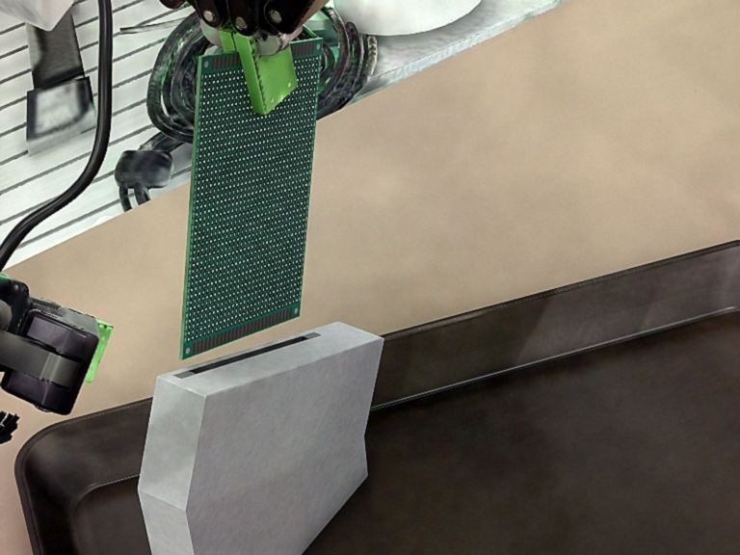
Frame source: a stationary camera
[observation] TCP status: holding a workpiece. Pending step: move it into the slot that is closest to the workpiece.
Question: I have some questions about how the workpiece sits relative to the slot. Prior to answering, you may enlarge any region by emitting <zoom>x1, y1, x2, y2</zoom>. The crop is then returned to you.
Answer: <zoom>20, 40, 460, 480</zoom>
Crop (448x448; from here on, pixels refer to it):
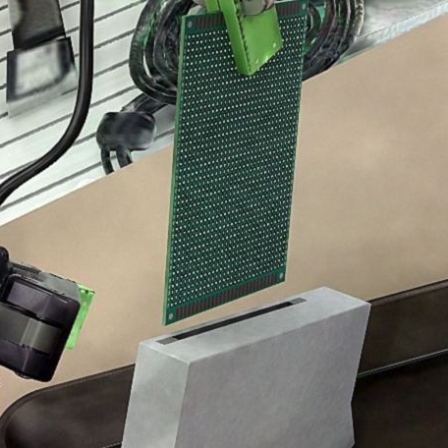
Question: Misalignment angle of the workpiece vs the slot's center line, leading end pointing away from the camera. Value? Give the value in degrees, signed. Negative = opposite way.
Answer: 1
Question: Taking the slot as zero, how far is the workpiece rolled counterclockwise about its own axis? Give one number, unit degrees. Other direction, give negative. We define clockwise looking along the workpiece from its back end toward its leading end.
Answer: -2
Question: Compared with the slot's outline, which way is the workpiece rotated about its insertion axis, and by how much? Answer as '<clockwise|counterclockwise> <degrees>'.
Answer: clockwise 2
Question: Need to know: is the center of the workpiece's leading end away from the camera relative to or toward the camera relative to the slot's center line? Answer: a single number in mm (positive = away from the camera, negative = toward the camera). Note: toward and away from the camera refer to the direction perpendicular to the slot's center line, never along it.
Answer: 4.2
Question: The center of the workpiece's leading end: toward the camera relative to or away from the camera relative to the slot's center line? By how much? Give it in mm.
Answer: Away, 4.2 mm
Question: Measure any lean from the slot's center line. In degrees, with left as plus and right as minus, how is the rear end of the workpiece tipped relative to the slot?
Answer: +6°
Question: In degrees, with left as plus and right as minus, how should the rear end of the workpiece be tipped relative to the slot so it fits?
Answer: -6°
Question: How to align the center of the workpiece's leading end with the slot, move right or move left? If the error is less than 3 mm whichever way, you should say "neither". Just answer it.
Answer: Right
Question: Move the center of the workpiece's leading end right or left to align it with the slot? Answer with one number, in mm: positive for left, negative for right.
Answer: -5.2
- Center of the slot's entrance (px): [236, 319]
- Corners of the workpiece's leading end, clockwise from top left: [161, 325], [281, 280], [284, 281], [165, 326]
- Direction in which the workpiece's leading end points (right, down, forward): [-0.09, 0.95, 0.29]
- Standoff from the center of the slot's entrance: 5.0 mm
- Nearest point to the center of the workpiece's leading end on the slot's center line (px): [238, 308]
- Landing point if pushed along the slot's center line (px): [224, 314]
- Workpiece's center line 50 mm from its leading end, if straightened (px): [248, 183]
